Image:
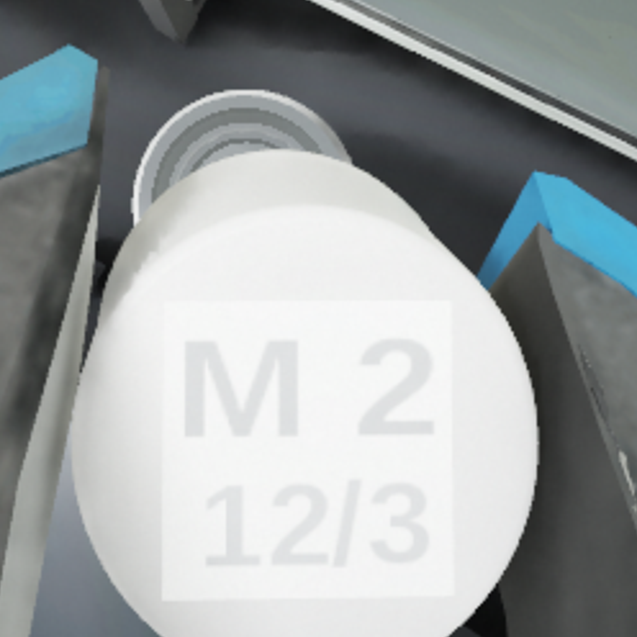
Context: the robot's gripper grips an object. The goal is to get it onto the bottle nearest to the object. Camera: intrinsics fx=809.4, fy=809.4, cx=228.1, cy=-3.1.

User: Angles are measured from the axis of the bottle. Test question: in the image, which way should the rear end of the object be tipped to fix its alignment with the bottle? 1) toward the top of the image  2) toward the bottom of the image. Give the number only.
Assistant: 1
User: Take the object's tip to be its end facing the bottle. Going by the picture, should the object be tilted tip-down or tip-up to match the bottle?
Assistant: tip-down
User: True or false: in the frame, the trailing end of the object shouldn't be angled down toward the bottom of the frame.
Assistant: True
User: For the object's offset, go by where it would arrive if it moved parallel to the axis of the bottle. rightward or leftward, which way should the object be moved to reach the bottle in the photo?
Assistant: leftward
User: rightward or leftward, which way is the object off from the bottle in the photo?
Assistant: rightward
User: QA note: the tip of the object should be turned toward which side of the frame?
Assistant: Right
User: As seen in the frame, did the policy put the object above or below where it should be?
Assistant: Below
